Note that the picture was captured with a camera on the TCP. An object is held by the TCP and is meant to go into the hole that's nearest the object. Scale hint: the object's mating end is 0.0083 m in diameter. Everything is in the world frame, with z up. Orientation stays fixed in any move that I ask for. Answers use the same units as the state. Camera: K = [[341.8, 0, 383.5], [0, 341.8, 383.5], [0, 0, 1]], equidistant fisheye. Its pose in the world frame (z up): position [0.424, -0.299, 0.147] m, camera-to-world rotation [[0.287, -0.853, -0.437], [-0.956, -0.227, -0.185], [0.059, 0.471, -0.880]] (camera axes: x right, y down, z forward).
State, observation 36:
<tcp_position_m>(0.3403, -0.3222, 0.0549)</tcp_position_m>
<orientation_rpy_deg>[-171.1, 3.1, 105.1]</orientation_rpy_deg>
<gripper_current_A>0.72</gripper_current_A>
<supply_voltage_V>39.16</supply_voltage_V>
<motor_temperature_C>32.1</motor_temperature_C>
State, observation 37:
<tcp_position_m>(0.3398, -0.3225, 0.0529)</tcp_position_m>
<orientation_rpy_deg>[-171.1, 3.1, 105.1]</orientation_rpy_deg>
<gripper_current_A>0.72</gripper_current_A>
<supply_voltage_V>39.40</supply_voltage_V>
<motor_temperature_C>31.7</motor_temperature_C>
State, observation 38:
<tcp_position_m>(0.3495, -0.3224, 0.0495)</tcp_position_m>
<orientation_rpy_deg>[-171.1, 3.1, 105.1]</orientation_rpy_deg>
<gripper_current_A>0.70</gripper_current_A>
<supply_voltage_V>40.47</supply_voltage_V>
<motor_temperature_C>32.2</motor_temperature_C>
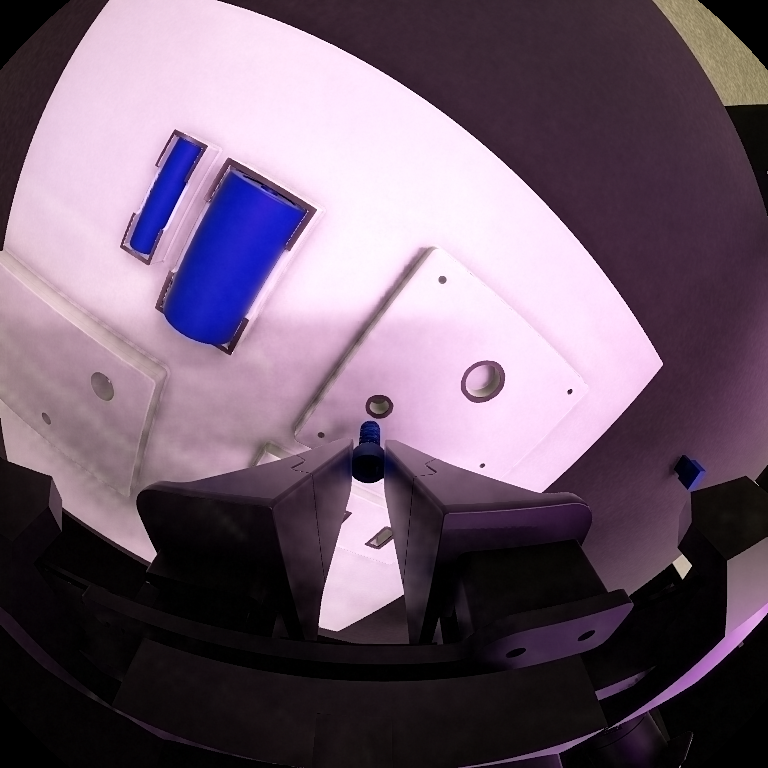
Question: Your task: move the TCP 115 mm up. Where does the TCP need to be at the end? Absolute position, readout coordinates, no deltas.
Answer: (0.3495, -0.3224, 0.1645)
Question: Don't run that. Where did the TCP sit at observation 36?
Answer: (0.3403, -0.3222, 0.0549)
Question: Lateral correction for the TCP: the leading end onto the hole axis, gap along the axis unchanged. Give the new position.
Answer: (0.3521, -0.3263, 0.0495)
